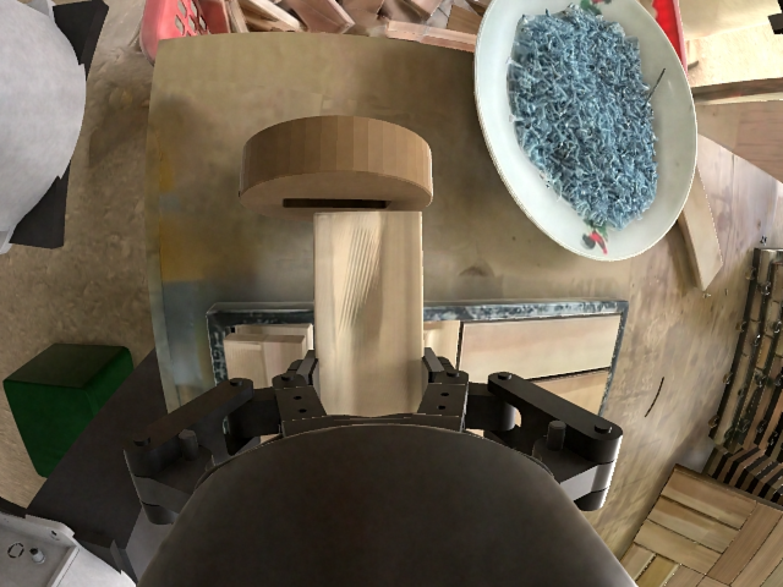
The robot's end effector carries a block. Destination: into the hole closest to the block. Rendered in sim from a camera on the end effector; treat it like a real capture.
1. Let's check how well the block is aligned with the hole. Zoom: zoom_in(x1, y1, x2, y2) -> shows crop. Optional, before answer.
zoom_in(160, 90, 550, 480)
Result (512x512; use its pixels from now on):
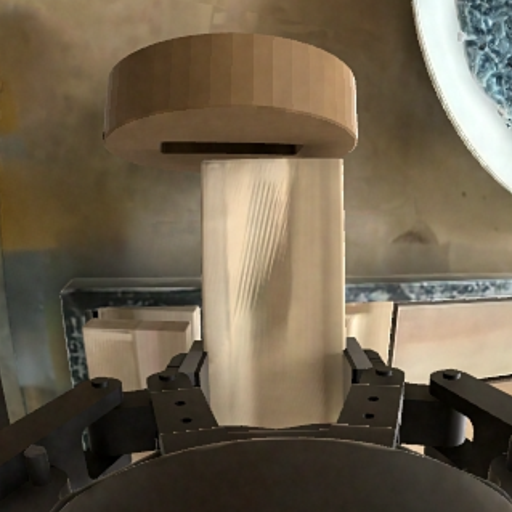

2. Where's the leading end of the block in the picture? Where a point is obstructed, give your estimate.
(271, 162)

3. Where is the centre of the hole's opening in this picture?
(230, 148)

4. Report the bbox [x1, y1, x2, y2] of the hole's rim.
[157, 141, 304, 155]

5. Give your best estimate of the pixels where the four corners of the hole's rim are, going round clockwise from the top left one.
(157, 141), (304, 144), (295, 155), (160, 153)

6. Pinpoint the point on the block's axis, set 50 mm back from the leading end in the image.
(273, 309)

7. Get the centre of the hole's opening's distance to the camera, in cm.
17.3 cm

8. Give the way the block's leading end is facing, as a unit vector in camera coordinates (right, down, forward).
[-0.02, -1.00, -0.01]

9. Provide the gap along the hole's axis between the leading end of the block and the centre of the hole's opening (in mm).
5 mm

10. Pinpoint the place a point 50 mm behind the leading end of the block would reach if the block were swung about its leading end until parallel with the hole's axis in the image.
(273, 310)

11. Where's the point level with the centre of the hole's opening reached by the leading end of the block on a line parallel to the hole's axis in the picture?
(271, 147)

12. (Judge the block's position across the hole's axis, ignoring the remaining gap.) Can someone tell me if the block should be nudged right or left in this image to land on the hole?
It should be nudged left.

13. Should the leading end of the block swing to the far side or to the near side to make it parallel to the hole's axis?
far side

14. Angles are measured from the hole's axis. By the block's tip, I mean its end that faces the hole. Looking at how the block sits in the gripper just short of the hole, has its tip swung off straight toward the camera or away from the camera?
Its tip has swung 2° toward the camera.

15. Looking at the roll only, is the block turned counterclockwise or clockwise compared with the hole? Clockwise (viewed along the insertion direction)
counterclockwise

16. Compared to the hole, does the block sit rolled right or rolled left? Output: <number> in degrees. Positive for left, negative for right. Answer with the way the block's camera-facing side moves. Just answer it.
10

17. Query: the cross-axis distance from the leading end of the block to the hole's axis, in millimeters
14 mm
